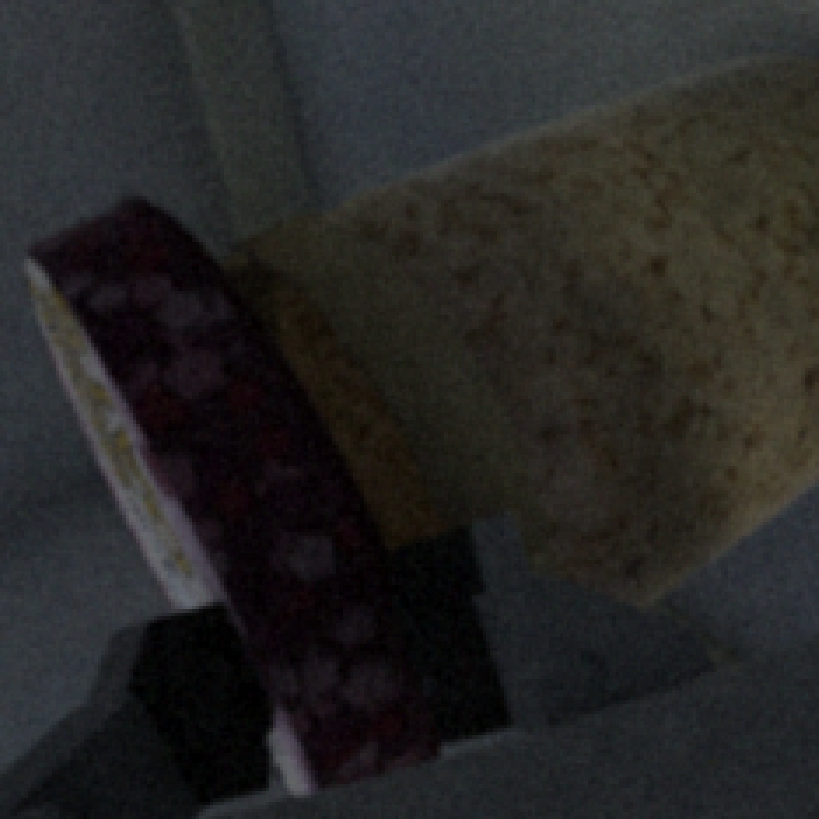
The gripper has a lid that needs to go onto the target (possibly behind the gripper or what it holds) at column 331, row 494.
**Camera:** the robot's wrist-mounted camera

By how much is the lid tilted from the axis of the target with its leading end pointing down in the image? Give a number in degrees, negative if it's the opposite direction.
-0.8
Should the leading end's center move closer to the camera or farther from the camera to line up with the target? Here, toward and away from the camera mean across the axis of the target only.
farther
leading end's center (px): (261, 494)
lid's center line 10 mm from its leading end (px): (206, 523)
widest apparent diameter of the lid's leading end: 652 px
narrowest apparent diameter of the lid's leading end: 144 px
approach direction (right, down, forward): [0.86, -0.43, 0.26]
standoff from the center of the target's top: 14.1 mm
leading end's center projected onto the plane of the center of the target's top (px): (335, 456)
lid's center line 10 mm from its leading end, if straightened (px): (206, 522)
